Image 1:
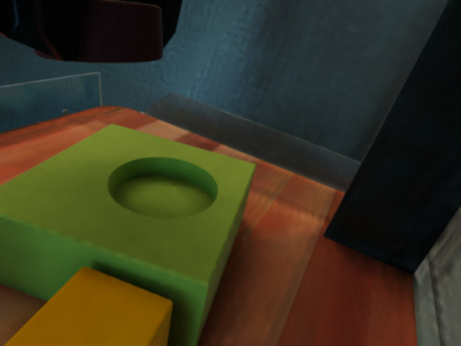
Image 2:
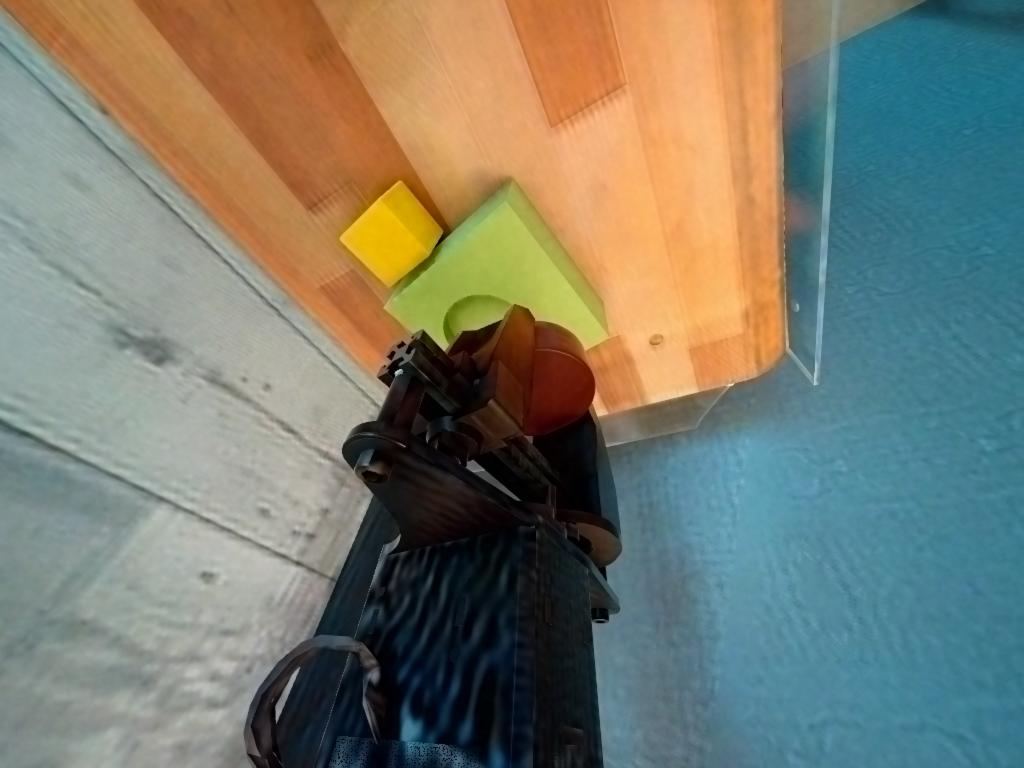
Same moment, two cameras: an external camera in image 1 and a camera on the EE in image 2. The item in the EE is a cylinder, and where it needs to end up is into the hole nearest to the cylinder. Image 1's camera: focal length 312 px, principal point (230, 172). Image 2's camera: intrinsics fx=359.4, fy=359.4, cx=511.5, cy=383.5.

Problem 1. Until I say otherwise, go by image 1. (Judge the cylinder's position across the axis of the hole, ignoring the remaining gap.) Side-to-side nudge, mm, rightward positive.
23 mm
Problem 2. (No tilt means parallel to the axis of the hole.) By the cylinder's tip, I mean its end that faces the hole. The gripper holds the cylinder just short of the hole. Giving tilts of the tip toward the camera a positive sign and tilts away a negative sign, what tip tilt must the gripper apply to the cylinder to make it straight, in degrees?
-6°
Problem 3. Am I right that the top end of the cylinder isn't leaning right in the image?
Yes
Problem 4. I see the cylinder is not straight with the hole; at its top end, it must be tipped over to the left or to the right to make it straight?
It must be tipped to the right.
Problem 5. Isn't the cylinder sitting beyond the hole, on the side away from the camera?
Yes
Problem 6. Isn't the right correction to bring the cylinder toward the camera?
Yes
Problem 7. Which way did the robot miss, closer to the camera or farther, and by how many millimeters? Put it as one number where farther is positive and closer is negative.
+16 mm
